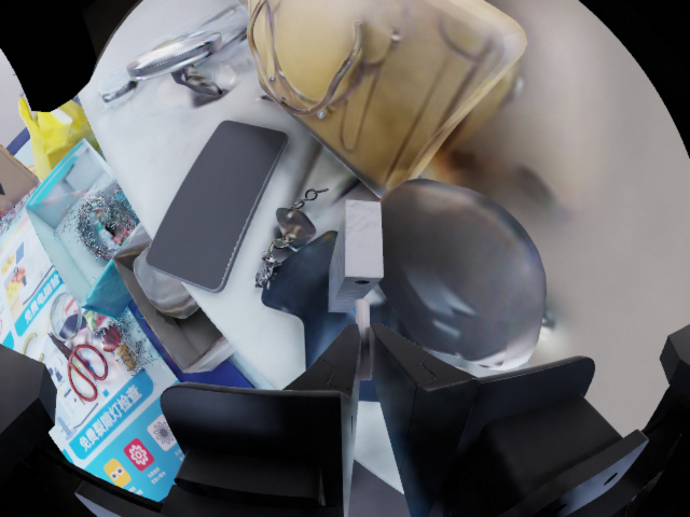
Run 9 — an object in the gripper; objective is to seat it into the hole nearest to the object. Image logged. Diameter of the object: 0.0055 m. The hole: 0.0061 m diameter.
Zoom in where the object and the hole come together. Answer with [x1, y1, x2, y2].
[290, 270, 400, 380]
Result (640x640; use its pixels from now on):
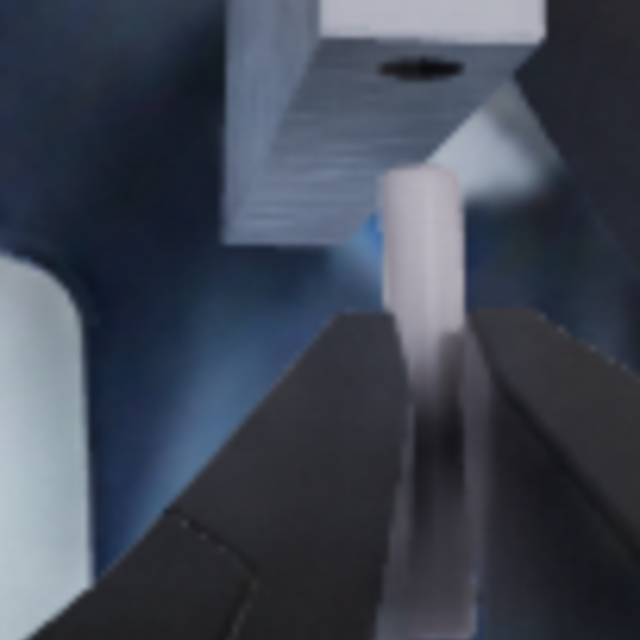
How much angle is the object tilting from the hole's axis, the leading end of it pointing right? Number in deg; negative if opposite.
-1.7
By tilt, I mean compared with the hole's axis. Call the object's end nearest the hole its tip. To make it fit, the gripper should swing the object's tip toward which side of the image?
Right
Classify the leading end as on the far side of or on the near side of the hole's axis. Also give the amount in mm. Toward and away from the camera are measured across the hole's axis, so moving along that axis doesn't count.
5.1 mm to the far side
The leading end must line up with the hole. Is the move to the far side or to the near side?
Near side
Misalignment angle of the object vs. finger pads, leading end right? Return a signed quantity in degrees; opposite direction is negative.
+0.6
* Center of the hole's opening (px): [421, 69]
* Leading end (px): [419, 172]
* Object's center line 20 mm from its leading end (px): [428, 455]
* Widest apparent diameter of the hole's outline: 91 px
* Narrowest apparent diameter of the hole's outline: 21 px
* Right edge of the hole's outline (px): [466, 69]
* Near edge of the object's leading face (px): [419, 162]
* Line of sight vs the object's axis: 75.1°
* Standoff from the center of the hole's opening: 6.3 mm
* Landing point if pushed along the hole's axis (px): [419, 86]
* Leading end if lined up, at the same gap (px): [421, 159]
